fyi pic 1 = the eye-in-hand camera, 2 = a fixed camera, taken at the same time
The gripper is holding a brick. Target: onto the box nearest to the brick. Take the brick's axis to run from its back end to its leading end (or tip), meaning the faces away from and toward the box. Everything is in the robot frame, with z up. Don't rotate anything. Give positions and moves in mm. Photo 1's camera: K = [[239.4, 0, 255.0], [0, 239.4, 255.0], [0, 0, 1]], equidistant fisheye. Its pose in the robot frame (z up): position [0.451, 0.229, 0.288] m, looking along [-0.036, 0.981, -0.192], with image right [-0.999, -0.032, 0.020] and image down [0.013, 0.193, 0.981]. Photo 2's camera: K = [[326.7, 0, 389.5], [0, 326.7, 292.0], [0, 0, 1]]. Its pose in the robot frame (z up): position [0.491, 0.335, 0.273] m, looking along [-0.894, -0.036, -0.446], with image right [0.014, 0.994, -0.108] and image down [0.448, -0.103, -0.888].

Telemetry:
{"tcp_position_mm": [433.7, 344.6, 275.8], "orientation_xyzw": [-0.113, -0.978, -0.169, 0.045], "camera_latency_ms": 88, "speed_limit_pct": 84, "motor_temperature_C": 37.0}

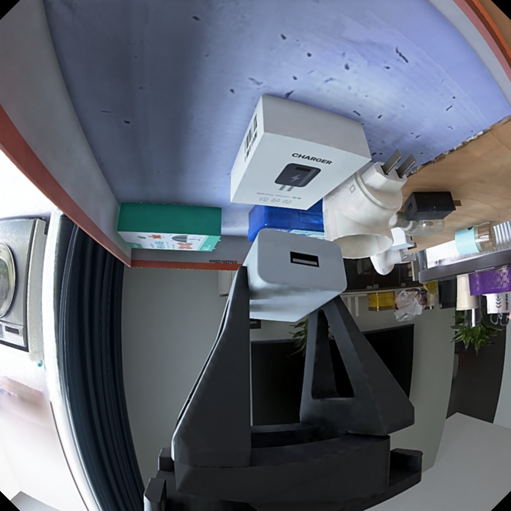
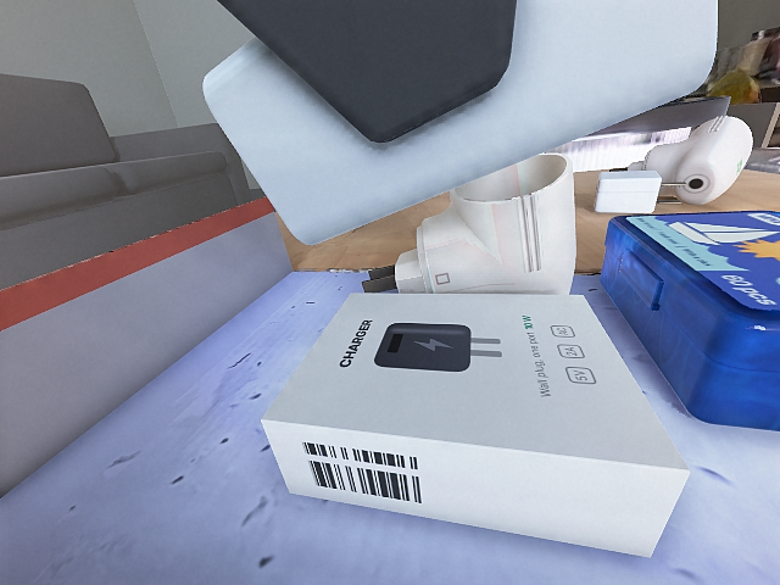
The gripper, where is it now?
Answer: [433.7, 344.6, 275.8]
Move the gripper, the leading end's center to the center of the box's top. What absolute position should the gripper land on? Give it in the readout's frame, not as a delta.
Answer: [426.3, 343.0, 232.1]
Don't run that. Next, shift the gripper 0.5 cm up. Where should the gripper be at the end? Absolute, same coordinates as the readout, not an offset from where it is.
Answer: [433.7, 344.6, 280.8]
